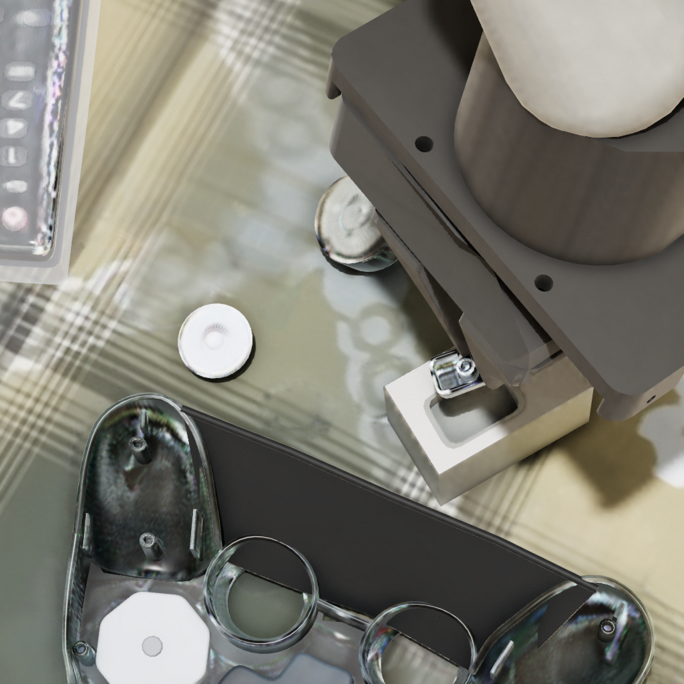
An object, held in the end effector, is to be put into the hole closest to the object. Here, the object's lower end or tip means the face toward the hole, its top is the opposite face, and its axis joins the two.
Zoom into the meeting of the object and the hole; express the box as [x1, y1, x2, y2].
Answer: [410, 320, 570, 480]
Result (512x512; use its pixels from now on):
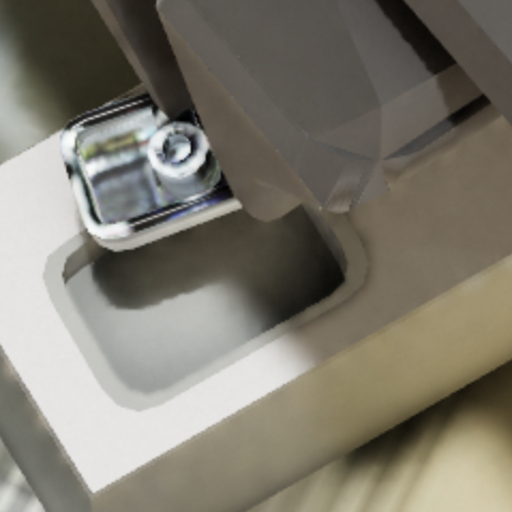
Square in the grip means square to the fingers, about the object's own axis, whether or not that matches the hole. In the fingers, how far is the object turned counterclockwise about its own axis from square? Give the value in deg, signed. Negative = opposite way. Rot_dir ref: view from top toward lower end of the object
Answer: -20
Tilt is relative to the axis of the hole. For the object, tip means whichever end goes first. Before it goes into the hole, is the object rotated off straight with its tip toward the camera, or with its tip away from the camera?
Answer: It's rotated with its tip away from the camera.
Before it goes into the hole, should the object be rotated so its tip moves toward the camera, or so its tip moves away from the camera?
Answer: It should be rotated so its tip moves toward the camera.
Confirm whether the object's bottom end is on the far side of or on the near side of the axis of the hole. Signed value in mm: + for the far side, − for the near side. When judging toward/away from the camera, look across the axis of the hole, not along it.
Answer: 2
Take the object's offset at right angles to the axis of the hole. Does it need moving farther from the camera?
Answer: No.
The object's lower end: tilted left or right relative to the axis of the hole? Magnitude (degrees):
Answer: right, 8 deg
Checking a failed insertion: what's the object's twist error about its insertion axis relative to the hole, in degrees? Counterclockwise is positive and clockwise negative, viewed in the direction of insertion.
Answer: -13°
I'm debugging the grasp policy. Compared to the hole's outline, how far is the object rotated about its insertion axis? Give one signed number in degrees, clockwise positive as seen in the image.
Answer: 13°
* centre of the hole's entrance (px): (203, 268)
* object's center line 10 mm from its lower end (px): (175, 128)
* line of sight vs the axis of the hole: 18 deg
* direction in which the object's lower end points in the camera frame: [0.20, 0.26, 0.94]
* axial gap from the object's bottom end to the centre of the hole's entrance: 23 mm
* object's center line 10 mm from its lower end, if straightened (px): (193, 119)
